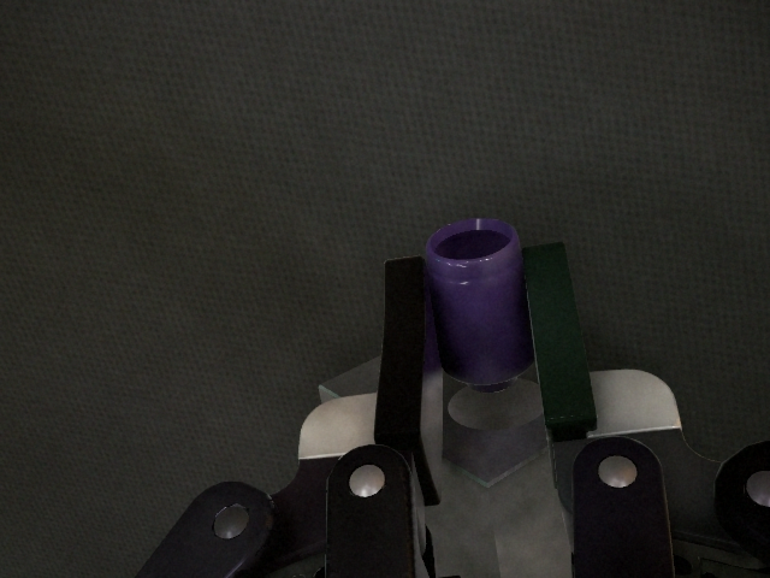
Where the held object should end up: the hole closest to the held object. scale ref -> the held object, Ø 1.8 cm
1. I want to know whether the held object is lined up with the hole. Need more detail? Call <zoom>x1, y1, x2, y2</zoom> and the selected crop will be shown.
<zoom>280, 140, 630, 490</zoom>
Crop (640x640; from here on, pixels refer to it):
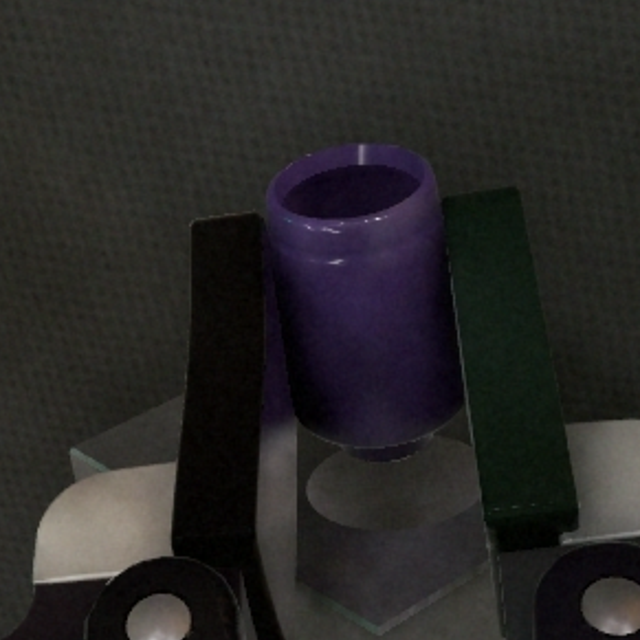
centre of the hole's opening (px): (398,479)
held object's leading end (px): (386,435)
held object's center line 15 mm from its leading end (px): (368,312)
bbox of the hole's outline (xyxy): [306, 434, 491, 530]
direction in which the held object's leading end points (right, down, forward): [0.18, 0.84, 0.51]
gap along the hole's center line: 3.7 mm
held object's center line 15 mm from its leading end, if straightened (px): (367,301)
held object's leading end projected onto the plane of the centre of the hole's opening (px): (390,466)
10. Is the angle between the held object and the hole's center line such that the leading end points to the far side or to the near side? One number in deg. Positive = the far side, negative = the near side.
9
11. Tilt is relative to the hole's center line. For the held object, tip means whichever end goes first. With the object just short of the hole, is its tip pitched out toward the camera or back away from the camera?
Back away from the camera
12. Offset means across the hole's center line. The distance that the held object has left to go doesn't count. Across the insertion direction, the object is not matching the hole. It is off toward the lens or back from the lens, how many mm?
Back from the lens, 2.8 mm.
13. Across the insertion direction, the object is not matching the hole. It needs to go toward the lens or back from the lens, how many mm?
Toward the lens, 2.8 mm.
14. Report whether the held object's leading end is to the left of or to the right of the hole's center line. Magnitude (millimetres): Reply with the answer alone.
0.6 mm left
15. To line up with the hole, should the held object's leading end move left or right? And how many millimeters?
0.6 mm right
